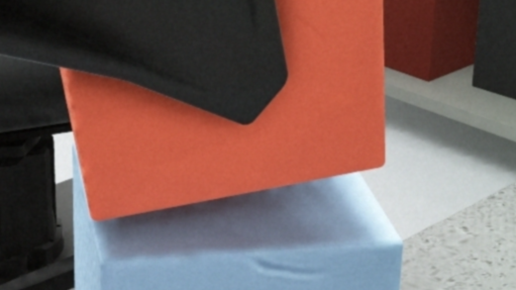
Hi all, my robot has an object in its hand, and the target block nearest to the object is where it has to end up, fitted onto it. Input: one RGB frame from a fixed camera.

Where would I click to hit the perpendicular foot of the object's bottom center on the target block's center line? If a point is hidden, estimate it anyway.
(228, 119)
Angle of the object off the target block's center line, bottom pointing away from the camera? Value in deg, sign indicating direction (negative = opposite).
+14.7
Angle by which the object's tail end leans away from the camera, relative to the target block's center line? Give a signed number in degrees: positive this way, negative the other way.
-14.7
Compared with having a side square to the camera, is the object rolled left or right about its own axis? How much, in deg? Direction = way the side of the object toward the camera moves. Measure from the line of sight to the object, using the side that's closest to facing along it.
right, 7.6°
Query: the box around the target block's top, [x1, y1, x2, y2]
[70, 122, 406, 261]
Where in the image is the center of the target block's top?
(227, 185)
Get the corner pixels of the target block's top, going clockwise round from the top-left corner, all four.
(70, 137), (332, 122), (406, 241), (100, 261)
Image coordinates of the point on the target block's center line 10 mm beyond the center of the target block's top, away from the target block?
(228, 139)
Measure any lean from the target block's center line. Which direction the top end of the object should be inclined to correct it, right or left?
It should be inclined to the right.
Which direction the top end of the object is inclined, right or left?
It is inclined to the left.
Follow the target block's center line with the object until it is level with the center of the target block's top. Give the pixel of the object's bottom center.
(210, 175)
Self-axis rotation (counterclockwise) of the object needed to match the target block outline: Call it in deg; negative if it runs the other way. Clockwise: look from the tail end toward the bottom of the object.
-0.4
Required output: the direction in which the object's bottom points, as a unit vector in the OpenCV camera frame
[0.10, 0.78, 0.62]
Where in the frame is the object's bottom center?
(211, 110)
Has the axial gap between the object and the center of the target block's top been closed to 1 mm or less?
no
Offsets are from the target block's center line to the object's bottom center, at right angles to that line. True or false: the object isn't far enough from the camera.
False
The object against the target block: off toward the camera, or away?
away
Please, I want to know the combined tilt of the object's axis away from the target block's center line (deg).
15.7°
